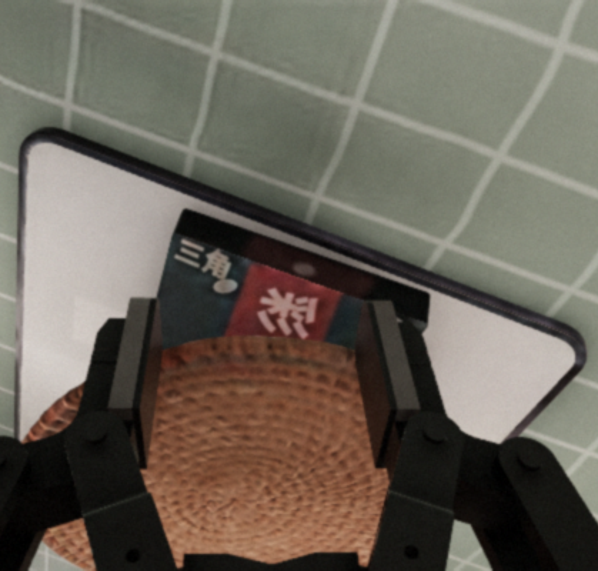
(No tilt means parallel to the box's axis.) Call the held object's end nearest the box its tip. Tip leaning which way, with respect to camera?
Away from the camera.
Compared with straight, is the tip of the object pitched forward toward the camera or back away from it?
The tip is pitched back away from the camera.
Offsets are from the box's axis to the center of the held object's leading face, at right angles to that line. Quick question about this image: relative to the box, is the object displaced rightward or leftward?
It's displaced rightward.
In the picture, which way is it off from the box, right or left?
right
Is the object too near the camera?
Yes
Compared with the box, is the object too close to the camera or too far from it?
Too close
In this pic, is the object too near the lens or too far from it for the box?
Too near
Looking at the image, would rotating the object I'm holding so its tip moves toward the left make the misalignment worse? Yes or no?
Yes
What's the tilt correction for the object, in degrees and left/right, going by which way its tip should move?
17° right
